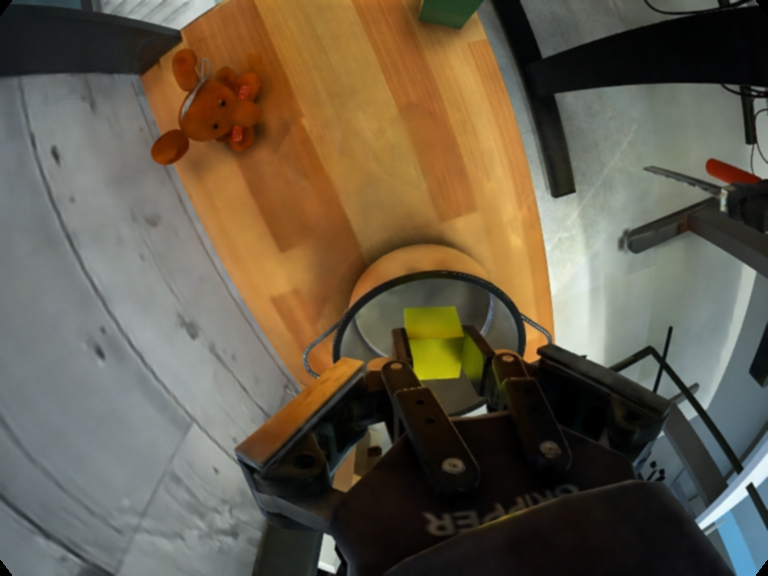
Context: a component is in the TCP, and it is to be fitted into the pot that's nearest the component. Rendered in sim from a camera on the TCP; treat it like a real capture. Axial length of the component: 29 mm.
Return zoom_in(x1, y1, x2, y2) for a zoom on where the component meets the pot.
zoom_in(190, 50, 650, 510)
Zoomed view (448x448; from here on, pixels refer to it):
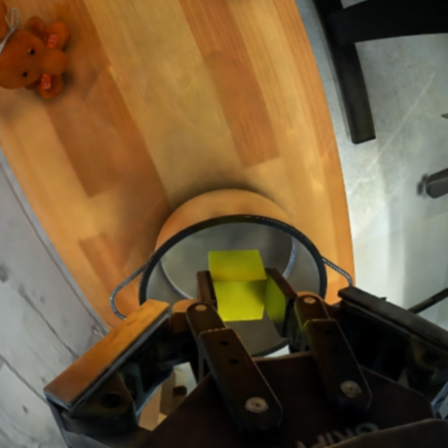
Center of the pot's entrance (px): (235, 303)
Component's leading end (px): (232, 270)
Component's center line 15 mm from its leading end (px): (235, 285)
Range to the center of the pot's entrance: 21.3 cm
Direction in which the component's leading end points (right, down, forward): [0.02, -0.48, 0.88]
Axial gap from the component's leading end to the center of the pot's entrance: 2.9 mm
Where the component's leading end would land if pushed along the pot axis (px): (232, 267)
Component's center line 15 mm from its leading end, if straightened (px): (235, 285)
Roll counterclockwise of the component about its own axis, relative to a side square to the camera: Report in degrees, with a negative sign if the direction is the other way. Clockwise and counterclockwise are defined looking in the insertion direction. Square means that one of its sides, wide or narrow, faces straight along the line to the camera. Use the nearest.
-10
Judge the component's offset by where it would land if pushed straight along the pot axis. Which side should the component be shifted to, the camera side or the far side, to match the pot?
The far side, 29.8 mm.
